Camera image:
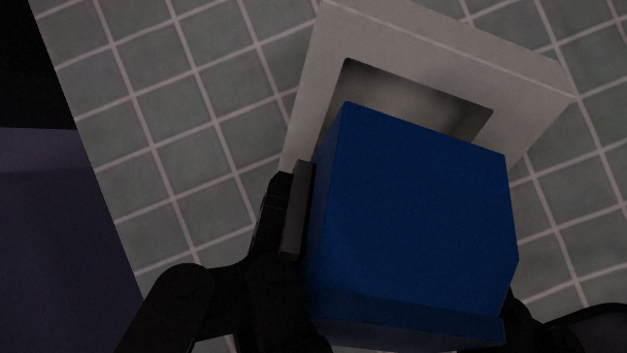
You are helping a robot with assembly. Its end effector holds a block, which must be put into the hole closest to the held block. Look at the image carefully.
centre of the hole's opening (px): x=394, y=139
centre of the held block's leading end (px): x=392, y=169
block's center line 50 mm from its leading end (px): x=383, y=304
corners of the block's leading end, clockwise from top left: x=345, y=99, x=506, y=154, x=422, y=213, x=297, y=181
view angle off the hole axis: 43°
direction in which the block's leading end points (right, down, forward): [0.06, -0.82, 0.57]

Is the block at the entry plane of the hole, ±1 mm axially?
no
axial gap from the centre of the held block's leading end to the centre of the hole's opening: 22 mm
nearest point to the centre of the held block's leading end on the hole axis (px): x=391, y=177
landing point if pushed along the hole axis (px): x=395, y=132

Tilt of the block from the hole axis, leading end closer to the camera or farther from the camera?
closer

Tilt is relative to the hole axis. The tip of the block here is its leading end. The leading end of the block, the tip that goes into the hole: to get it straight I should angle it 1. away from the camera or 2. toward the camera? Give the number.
1

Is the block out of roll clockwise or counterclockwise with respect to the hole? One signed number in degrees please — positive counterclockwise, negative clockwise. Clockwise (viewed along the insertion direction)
-5

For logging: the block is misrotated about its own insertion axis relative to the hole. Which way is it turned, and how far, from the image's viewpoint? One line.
clockwise 5 degrees

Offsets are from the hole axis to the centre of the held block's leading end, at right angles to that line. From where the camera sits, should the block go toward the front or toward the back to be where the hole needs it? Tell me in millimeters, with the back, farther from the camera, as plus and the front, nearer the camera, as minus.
+5 mm

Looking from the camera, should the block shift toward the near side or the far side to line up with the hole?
Far side
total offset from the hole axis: 5 mm
